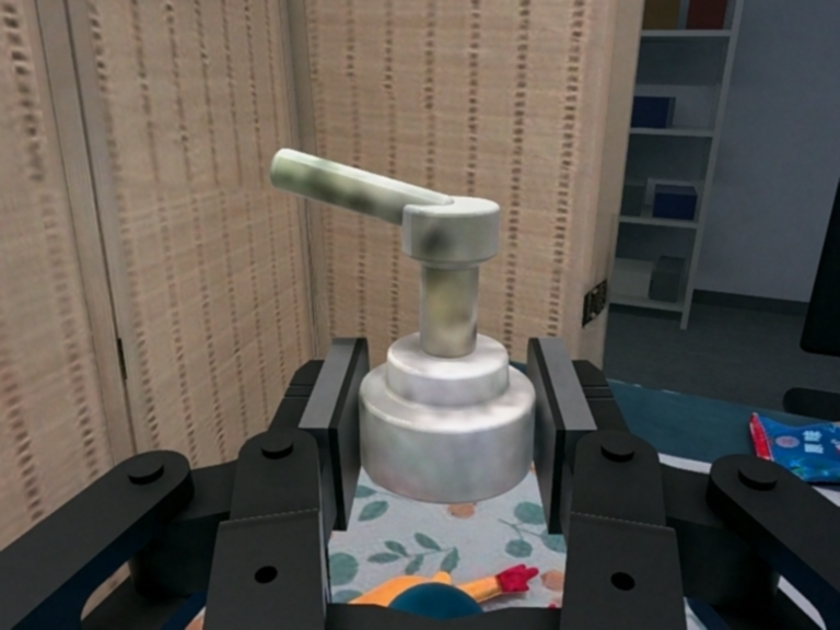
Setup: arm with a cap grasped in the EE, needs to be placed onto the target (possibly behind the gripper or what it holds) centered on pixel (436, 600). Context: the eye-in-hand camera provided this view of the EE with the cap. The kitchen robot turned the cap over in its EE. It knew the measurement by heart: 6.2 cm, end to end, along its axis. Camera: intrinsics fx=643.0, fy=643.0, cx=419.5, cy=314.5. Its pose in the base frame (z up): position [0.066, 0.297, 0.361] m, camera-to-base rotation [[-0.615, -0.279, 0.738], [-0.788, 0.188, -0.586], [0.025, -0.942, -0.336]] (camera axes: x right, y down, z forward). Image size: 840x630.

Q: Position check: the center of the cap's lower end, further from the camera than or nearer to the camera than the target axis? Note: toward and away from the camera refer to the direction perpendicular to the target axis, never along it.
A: nearer
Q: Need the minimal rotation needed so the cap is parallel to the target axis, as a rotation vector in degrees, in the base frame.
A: [0, -1, 0]
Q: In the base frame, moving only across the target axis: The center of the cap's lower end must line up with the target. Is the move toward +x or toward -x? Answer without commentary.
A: +x
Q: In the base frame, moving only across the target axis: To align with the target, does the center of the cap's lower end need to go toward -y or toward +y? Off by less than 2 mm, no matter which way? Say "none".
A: none
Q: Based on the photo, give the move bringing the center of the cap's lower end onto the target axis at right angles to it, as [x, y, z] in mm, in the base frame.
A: [1.7, -0.5, 0.0]
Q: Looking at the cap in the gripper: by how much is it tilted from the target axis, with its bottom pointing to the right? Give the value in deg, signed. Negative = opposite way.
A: 1
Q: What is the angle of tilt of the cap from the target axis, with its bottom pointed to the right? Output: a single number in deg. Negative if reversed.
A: 1
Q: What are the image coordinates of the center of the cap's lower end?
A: [445, 455]
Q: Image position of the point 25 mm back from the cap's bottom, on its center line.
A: [448, 345]
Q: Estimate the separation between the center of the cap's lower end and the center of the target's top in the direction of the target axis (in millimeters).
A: 40.3
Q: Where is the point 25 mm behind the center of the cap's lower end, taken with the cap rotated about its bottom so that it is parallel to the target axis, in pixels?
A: [450, 345]
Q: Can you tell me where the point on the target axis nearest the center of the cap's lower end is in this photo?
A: [442, 450]
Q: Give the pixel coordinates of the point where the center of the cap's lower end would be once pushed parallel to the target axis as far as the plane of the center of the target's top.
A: [438, 605]
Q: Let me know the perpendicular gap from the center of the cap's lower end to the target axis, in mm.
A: 1.7
